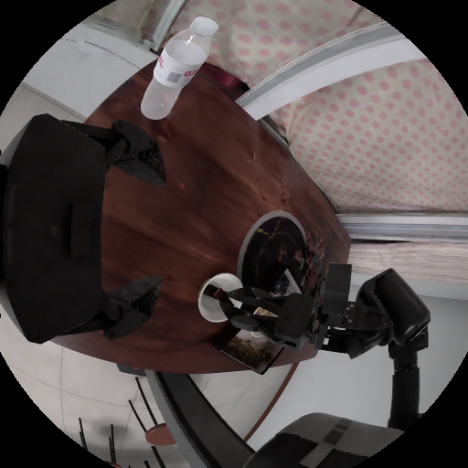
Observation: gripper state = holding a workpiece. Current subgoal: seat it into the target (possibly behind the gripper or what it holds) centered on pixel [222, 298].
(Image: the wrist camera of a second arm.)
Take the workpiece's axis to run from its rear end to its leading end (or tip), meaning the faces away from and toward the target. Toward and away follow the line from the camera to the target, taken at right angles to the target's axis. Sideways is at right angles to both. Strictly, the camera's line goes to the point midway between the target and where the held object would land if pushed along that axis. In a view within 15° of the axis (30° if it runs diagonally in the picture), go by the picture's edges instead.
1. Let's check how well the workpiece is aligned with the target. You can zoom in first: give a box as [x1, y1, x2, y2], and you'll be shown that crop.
[180, 230, 280, 330]
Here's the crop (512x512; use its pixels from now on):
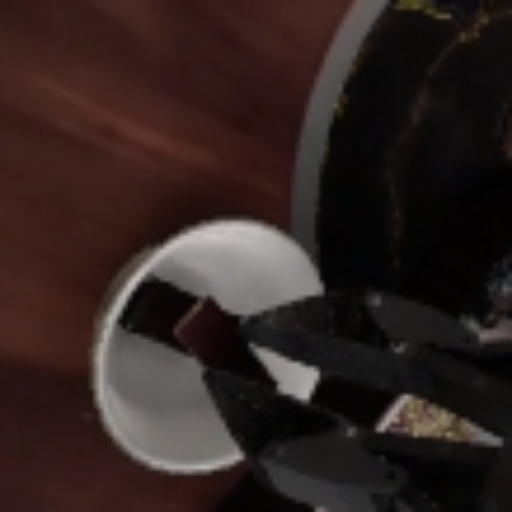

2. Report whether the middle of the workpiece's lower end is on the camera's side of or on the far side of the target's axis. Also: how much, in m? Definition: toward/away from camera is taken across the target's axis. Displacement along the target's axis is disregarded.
Unclear from this view: somewhere between 0.0050 m to the camera's side and 0.0050 m to the far side. I'd look again from closer, or from another side.

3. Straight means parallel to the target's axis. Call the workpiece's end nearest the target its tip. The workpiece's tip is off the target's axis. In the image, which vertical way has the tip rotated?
Down

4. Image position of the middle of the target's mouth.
(219, 352)

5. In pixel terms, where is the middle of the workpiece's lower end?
(226, 358)

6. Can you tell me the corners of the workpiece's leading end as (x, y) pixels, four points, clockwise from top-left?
(207, 292), (276, 384), (245, 422), (172, 330)

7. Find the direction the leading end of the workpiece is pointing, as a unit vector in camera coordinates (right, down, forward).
[-0.65, 0.22, 0.73]

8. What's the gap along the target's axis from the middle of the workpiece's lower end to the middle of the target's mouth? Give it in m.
Hard to tell from this far: about 0.0000 to 0.0130 m. A closer look would help.

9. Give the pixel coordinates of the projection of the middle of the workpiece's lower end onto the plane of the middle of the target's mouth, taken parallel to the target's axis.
(216, 352)
